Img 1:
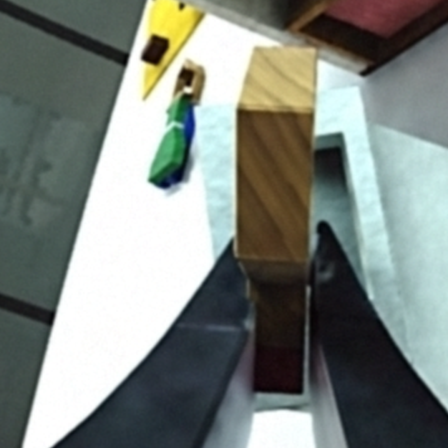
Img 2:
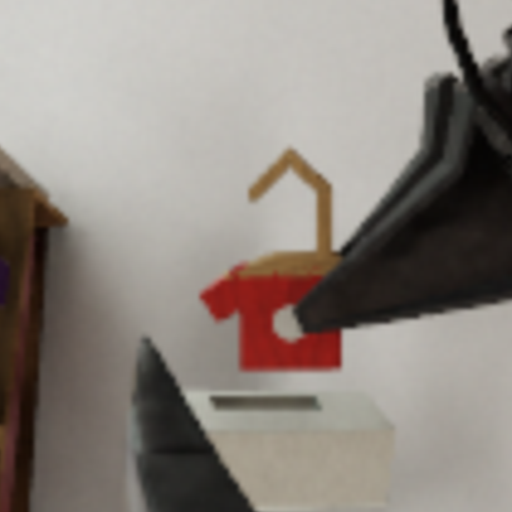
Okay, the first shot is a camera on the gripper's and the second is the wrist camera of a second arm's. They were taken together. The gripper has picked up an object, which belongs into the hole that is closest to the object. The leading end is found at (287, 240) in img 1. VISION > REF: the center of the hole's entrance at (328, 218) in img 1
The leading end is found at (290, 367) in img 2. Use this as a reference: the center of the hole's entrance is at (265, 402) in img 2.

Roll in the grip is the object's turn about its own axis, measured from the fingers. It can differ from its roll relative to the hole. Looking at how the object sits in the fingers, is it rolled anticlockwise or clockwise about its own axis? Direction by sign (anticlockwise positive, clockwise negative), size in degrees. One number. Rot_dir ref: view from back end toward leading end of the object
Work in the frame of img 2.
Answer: -1
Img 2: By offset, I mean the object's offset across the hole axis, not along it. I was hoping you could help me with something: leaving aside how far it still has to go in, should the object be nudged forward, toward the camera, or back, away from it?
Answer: back
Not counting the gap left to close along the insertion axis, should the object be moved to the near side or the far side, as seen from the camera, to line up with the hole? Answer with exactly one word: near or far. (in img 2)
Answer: far
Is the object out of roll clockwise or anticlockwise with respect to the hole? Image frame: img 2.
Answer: Clockwise
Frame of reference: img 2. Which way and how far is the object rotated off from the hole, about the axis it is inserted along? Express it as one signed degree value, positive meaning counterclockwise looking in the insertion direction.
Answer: -12°
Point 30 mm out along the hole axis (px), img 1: (335, 191)
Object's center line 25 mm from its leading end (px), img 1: (284, 206)
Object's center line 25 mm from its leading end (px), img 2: (290, 281)
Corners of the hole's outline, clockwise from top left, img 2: (209, 395), (314, 396), (322, 408), (213, 408)
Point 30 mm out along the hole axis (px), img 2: (275, 304)
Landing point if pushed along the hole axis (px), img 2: (285, 412)
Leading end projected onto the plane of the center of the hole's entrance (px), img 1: (289, 248)
